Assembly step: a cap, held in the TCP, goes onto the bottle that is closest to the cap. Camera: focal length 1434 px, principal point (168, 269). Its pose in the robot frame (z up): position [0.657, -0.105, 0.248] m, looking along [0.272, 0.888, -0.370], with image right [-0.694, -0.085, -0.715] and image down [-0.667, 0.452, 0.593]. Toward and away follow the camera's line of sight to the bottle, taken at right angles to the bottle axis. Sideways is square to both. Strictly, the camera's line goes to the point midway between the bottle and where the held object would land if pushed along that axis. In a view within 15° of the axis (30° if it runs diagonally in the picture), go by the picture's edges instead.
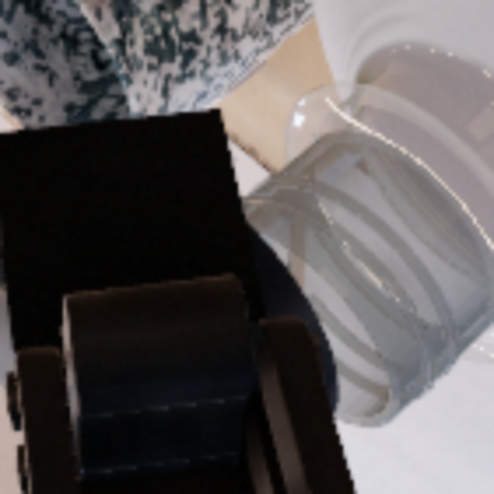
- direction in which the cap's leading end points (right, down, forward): [0.72, -0.59, 0.37]
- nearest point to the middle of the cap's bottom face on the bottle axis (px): (257, 362)
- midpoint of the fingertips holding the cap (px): (108, 282)
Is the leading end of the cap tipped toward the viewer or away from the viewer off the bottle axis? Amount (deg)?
0 degrees
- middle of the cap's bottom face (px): (215, 292)
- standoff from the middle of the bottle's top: 5.1 mm
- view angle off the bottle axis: 66 degrees
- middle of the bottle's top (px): (295, 328)
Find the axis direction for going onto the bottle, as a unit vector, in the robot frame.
[0.00, 0.00, -1.00]
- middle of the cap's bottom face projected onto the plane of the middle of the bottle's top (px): (254, 258)
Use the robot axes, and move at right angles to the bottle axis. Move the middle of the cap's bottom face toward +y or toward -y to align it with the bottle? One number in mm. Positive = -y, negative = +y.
-5.0
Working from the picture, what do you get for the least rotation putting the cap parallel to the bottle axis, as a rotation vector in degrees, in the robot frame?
[0, 0, 0]
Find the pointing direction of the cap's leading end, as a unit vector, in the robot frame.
[-0.01, 0.01, -1.00]
